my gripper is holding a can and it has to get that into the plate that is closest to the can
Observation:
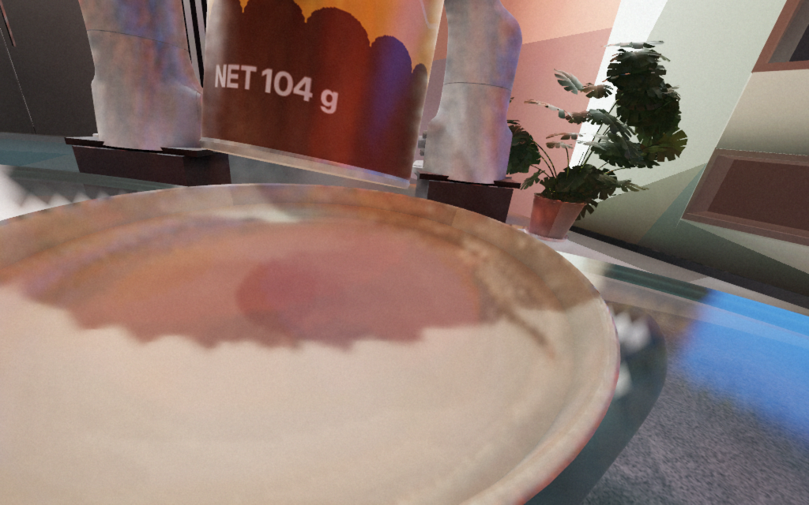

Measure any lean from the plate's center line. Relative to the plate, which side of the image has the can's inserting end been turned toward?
Left
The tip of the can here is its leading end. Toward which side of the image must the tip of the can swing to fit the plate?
Right
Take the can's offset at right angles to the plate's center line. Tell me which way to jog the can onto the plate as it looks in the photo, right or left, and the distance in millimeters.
Right, 2 millimeters
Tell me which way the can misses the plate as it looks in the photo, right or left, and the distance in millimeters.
Left, 2 millimeters
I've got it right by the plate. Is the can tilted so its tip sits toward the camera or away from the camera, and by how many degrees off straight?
Tip toward the camera, 9°
